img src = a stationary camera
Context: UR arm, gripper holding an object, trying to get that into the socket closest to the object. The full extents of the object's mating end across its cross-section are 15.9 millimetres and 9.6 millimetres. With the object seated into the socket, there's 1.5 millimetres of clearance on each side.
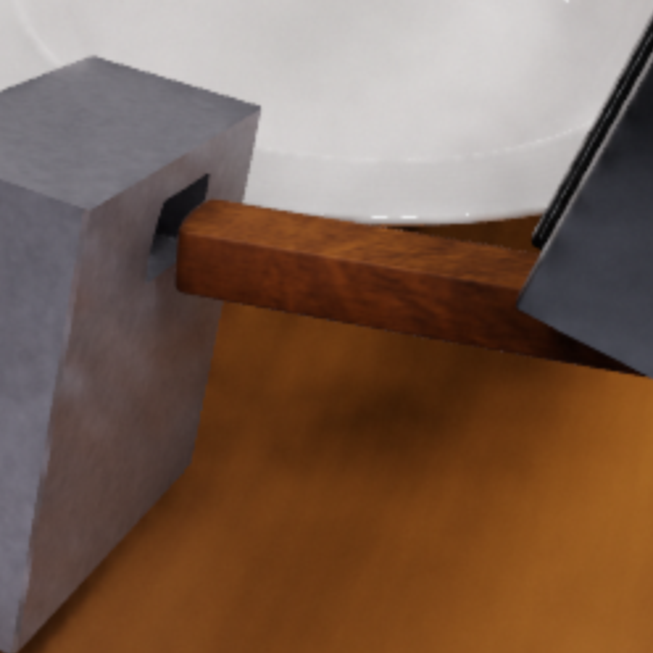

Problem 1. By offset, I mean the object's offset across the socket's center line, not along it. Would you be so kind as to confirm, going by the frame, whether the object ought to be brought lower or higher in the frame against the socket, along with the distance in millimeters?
Higher, 1.9 mm
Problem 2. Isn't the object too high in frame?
No
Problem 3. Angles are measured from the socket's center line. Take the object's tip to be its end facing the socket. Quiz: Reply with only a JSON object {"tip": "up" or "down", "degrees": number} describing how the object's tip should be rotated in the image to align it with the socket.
{"tip": "up", "degrees": 9}
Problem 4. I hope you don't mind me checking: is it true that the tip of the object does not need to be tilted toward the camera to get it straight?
Yes
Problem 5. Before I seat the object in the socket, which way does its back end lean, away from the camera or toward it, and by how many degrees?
Away from the camera, by 4 degrees.
